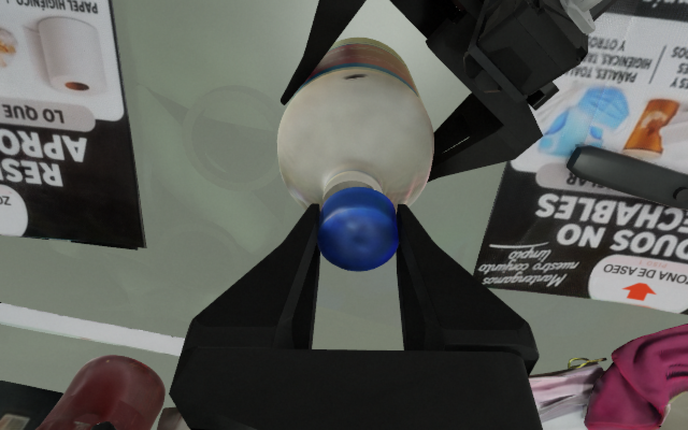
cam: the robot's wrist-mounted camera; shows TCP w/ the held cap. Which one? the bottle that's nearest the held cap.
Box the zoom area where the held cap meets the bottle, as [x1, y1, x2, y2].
[300, 150, 430, 280]
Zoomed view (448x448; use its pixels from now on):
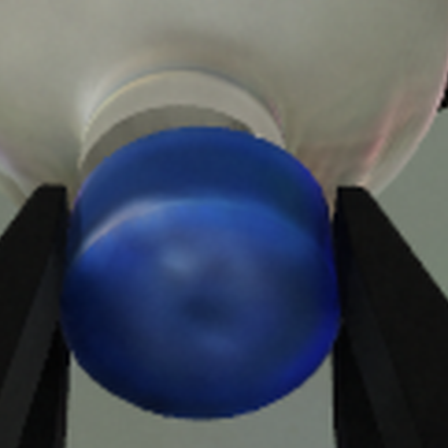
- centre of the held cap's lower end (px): (200, 234)
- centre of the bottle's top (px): (181, 204)
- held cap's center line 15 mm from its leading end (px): (199, 329)
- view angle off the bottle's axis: 28°
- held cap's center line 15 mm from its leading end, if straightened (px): (199, 309)
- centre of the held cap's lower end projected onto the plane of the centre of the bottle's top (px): (201, 203)
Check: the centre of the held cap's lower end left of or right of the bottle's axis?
right
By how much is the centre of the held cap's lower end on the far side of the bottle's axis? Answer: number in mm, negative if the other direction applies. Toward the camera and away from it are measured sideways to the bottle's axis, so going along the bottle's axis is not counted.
-0.2
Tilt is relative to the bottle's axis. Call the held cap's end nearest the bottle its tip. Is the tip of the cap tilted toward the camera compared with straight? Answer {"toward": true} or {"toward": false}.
{"toward": true}
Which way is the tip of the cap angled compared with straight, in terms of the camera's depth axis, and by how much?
Toward the camera, 9°
